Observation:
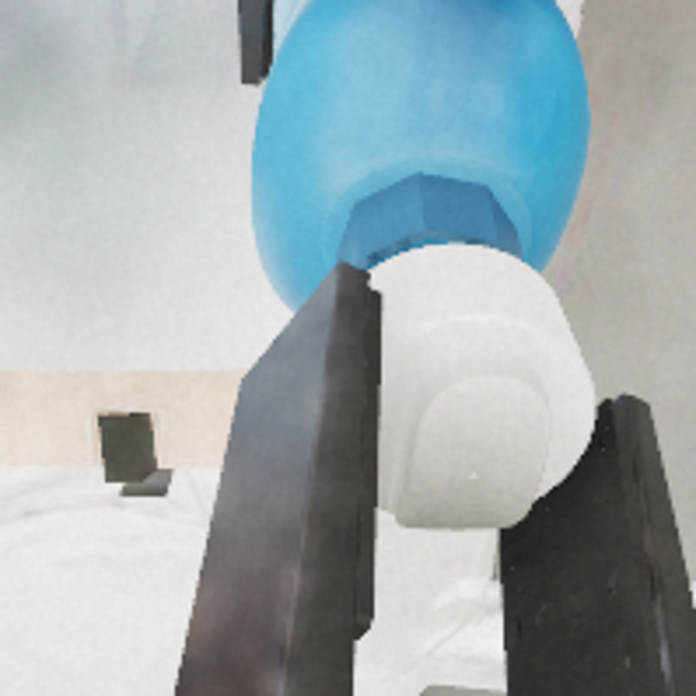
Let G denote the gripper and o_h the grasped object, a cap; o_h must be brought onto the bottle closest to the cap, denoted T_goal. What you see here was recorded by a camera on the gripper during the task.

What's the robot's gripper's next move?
Tilt the cap's rear end 3° left and 10° away from the camera, pivoting on its leading end. Move the cap 6 mm away from the camera. Then slide it straight on.

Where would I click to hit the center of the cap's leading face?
(444, 348)

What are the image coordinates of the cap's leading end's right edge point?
(565, 329)

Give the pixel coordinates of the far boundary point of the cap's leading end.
(456, 440)

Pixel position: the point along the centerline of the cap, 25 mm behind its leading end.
(473, 479)

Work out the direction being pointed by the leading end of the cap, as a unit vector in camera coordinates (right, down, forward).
[-0.07, -0.58, 0.81]

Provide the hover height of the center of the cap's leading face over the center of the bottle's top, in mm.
15 mm

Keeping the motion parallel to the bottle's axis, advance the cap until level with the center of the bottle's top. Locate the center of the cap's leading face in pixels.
(434, 271)

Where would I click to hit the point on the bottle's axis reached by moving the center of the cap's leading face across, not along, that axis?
(443, 378)

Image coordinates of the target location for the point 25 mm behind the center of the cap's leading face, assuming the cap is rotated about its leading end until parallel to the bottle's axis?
(463, 505)
